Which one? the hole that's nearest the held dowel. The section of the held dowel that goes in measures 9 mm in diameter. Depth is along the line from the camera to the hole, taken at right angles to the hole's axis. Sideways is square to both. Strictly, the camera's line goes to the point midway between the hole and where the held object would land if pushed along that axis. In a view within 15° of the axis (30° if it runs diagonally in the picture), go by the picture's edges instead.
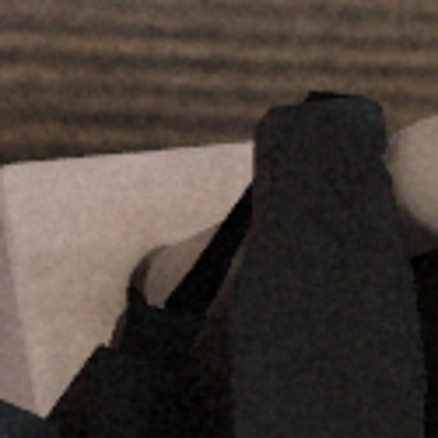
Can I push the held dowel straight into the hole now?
Not yet. Swing the held dowel's tail end 3° to the far side, pivoting on its leading end. Then push it straight in.

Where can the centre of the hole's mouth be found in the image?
(180, 299)

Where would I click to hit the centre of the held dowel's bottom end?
(191, 292)

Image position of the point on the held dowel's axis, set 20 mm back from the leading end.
(281, 247)

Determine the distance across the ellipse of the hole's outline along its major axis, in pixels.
111

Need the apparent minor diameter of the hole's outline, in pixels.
97

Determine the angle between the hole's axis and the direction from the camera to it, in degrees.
27

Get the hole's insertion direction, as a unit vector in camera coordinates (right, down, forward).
[-0.44, 0.21, 0.87]

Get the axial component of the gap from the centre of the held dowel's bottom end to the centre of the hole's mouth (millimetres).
3.2

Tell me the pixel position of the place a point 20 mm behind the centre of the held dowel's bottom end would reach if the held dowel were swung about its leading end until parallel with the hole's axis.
(292, 243)

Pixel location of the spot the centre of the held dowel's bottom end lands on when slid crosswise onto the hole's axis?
(194, 292)

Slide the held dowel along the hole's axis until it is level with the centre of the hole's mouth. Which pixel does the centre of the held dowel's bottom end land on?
(176, 299)
